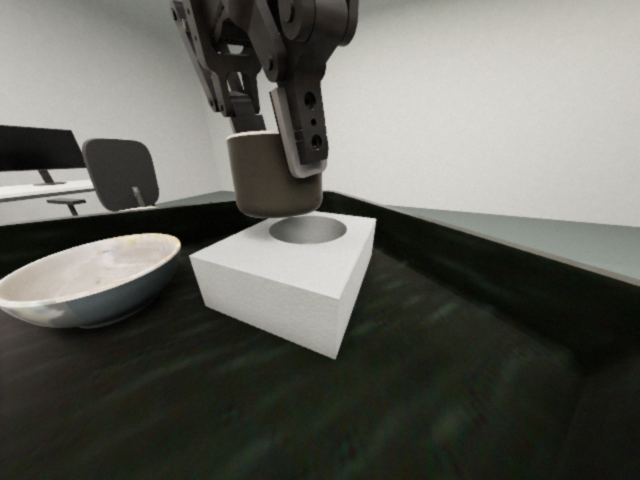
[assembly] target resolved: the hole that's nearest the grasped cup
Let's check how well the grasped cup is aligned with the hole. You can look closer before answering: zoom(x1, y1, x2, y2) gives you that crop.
zoom(160, 100, 380, 320)
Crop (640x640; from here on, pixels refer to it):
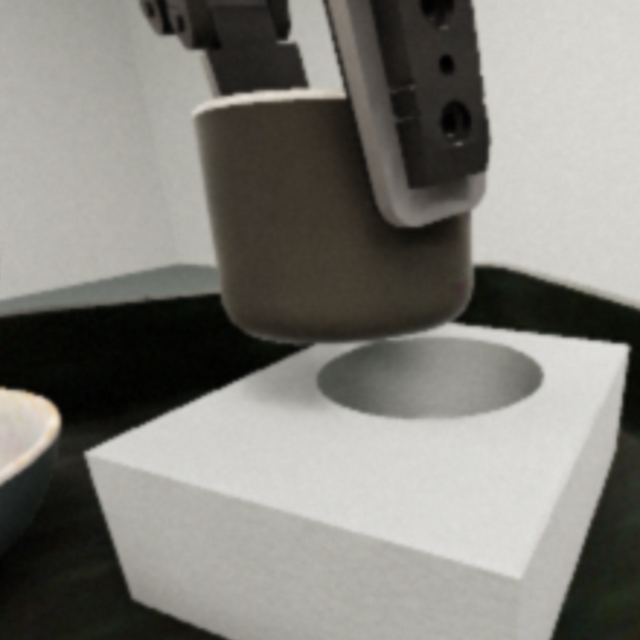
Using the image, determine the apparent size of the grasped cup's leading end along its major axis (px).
219 px
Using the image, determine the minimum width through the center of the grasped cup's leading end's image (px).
42 px
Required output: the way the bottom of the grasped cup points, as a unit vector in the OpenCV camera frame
[0.03, 0.94, 0.35]
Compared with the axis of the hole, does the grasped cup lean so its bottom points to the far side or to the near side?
near side
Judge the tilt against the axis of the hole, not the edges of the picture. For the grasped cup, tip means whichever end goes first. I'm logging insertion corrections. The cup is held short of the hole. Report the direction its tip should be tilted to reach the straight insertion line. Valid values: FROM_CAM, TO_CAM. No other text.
FROM_CAM
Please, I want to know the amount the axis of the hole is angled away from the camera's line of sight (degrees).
69.2°
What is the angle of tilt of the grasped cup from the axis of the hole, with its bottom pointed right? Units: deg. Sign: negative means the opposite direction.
1.4
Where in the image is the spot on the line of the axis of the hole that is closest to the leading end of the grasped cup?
[430, 316]
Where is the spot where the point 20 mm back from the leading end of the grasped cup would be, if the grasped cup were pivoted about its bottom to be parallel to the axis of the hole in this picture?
[348, 234]
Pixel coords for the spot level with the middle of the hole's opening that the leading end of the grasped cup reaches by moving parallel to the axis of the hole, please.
[360, 376]
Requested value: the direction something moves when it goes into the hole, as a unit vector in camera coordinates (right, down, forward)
[0.00, 0.91, 0.42]
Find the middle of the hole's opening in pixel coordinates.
[431, 370]
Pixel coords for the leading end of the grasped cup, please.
[355, 320]
